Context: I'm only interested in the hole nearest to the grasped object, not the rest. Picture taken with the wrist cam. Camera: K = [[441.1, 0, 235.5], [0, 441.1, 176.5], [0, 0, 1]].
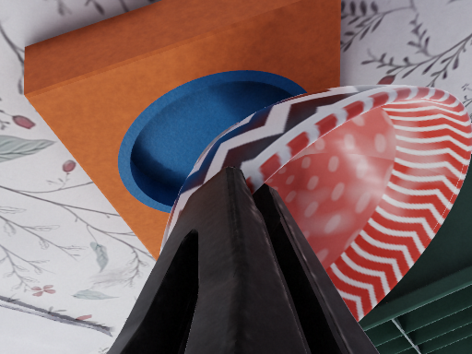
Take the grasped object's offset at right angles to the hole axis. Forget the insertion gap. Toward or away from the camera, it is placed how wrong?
Too much toward the camera
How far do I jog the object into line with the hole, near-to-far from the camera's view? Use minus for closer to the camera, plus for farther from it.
+2.6 mm
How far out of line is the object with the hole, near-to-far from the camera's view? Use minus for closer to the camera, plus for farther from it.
-2.6 mm
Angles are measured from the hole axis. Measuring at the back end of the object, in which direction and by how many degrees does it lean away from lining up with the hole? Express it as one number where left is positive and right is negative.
-18°
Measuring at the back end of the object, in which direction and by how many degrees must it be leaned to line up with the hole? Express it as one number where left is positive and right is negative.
+18°
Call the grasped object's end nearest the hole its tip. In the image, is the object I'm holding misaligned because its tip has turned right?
No
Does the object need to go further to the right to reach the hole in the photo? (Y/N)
N
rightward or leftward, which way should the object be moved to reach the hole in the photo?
leftward
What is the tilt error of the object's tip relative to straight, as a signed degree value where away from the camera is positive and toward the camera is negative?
+5°
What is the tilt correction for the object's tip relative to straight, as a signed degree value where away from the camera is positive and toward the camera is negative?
-5°
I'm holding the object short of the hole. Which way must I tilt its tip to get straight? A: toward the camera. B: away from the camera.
A
